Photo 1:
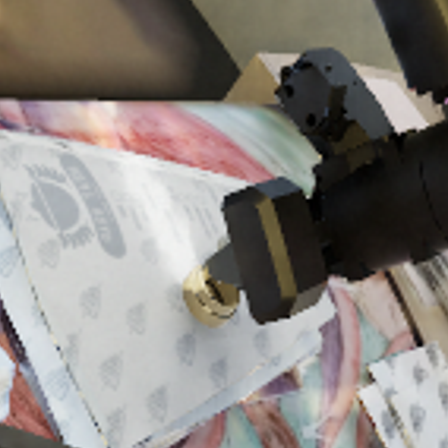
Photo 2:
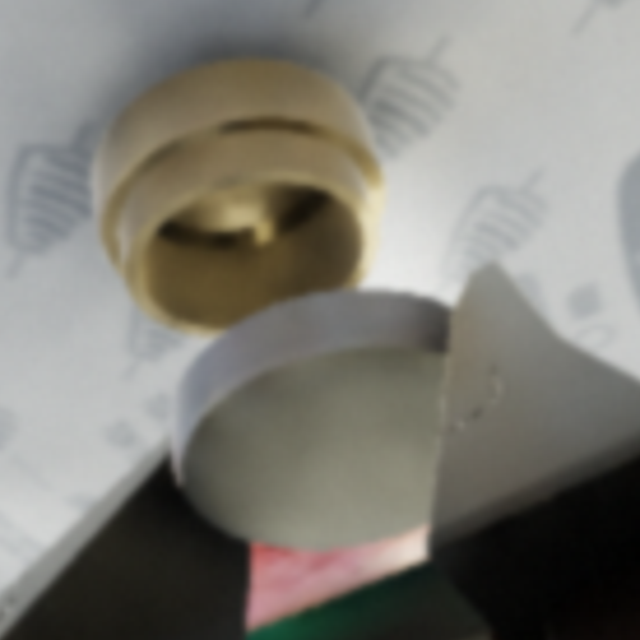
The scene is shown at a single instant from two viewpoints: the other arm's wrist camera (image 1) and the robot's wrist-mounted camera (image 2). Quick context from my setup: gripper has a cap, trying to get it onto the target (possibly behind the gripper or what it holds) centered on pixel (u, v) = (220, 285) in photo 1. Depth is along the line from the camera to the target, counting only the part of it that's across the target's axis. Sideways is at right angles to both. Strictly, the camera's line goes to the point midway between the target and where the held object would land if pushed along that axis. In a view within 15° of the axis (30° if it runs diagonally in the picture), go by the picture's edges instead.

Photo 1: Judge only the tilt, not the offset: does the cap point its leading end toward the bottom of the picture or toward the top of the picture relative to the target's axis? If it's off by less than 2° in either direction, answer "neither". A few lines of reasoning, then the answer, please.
Leading end at [239, 263]
10 mm back along its center line: [249, 255]
If it were straight, that would be at [249, 253]
The difference has a component of 1.8 px toward the bottom of the picture
At about 1.71 px/mm, that's 1.8 / 1.71 = 1.1 mm
Its tail end leans asin(1.1 / 10) = 6° that way, so its leading end points toward the top of the picture
So: up

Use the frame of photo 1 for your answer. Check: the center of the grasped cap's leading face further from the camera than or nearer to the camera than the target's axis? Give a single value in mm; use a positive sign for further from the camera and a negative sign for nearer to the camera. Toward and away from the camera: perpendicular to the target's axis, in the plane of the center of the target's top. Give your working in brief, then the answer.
Photo 1: leading end at [239, 263], target at [220, 285]
Photo 2: leading end at [338, 402], target at [253, 260]
Let g be the gap along the axis, d the offset away from photo 1's camera, and s the offset downward in photo 1
s ≈ -1.0 mm
In photo 1 it looks 17.3 mm out along the axis: 0.81 g + 0.58 d = 17.3
In photo 2 it looks 6.1 mm across the axis (right is positive): -0.75 d - 0.66 s = 6.1
Solving: g = 26.6 mm, d = -7.3 mm
So: -7.3
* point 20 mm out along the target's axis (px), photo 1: [239, 266]
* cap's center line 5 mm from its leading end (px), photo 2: [344, 436]
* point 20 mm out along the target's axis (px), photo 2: [281, 386]
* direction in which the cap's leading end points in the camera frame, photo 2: [-0.12, -0.72, 0.68]
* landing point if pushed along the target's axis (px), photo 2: [295, 231]
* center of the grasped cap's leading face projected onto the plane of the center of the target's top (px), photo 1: [214, 288]

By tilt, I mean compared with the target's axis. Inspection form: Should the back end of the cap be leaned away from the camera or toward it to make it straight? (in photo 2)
The back end should be leaned 6° away from the camera.
